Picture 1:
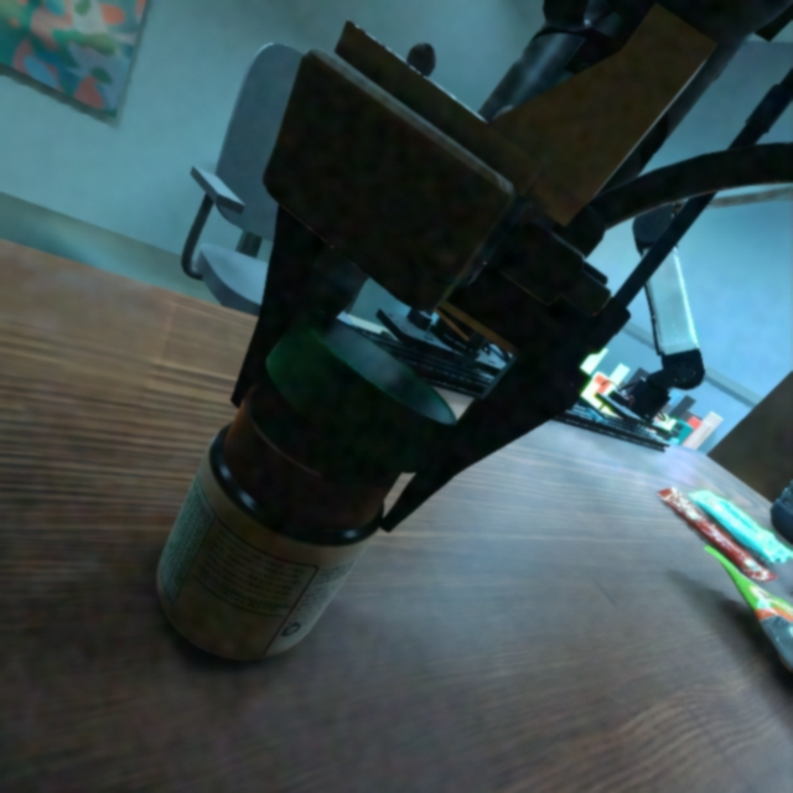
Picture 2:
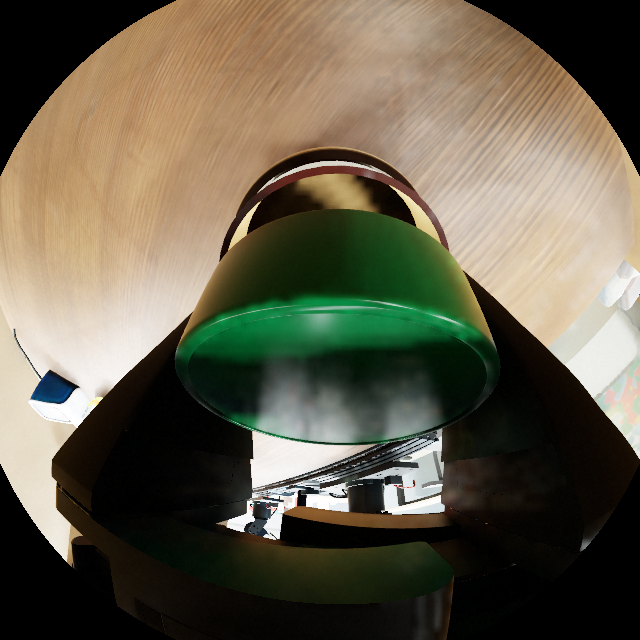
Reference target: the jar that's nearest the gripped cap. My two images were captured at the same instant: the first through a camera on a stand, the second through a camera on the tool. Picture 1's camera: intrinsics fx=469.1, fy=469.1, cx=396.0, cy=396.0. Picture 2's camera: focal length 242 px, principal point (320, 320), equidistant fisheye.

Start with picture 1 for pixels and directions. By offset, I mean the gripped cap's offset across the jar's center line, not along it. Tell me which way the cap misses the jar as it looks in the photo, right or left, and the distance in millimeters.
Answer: Right, 3.2 millimeters
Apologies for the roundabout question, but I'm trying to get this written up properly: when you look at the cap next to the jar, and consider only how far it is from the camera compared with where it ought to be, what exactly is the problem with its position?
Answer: It's too far from the camera
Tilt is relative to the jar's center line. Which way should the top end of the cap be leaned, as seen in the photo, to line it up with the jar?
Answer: Left
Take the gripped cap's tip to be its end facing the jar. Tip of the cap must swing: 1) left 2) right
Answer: 2
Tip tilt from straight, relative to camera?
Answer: 6.5° toward the camera.
